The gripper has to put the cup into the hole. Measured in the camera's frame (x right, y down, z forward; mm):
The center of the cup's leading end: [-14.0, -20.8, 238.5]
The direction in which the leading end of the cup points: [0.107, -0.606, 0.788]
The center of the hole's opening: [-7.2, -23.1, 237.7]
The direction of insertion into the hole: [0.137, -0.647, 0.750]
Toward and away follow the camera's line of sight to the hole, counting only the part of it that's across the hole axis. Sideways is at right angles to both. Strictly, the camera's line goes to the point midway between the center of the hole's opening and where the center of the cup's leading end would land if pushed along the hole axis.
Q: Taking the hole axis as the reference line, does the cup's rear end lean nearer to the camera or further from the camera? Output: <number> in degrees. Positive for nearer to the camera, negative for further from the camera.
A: 3.5
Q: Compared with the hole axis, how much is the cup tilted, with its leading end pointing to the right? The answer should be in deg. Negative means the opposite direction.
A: -0.9
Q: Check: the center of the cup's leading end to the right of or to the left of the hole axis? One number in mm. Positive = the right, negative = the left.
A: -5.8
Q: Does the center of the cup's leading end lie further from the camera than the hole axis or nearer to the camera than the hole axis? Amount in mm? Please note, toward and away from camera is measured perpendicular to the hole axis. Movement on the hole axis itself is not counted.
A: 3.9 mm further
